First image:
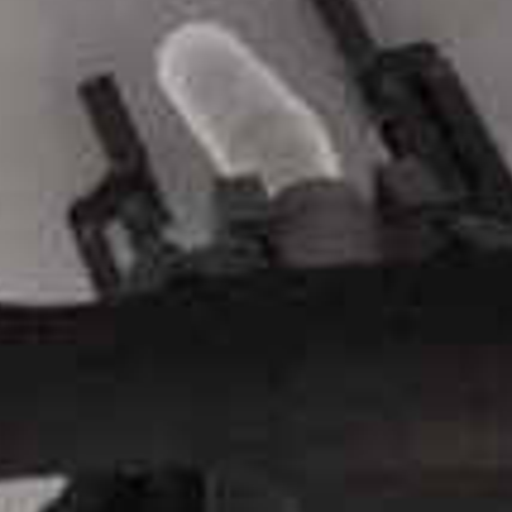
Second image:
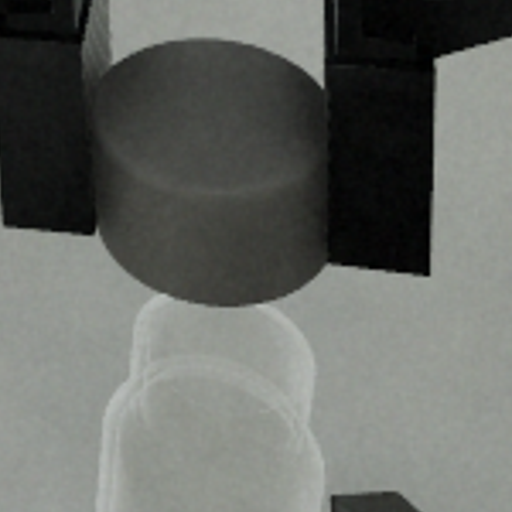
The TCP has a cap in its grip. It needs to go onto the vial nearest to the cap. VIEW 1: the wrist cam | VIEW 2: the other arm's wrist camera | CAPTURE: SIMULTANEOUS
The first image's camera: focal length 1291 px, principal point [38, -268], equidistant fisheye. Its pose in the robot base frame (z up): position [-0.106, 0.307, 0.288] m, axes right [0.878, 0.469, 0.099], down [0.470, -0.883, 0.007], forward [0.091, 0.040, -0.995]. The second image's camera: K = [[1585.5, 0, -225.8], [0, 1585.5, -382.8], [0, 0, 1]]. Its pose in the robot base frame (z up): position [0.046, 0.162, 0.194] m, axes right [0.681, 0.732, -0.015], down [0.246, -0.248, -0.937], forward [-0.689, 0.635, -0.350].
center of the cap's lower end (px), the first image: [313, 230]
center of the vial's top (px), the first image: [297, 178]
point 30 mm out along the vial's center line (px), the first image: [353, 242]
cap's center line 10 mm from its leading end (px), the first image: [325, 256]
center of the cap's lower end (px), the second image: [213, 221]
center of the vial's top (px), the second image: [223, 337]
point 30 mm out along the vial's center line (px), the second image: [253, 64]
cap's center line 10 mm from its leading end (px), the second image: [211, 129]
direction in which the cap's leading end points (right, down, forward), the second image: [0.12, 0.92, 0.36]
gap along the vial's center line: 15.7 mm
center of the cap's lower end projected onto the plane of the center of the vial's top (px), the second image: [199, 360]
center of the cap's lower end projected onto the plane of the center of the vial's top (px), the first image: [286, 197]
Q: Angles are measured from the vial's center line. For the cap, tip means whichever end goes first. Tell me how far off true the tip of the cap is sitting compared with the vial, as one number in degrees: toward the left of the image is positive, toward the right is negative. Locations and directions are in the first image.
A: -5°
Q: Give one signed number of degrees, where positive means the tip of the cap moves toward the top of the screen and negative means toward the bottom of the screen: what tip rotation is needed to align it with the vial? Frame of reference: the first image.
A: -3
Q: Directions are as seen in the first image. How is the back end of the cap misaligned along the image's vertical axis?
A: Tilted down
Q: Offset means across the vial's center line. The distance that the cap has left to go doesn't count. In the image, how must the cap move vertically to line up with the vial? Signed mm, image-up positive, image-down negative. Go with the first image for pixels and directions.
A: +3.5 mm
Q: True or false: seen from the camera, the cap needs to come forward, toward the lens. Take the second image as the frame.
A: False
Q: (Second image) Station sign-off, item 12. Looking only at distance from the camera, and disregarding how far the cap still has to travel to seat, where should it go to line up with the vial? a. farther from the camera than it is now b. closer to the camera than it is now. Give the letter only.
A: a
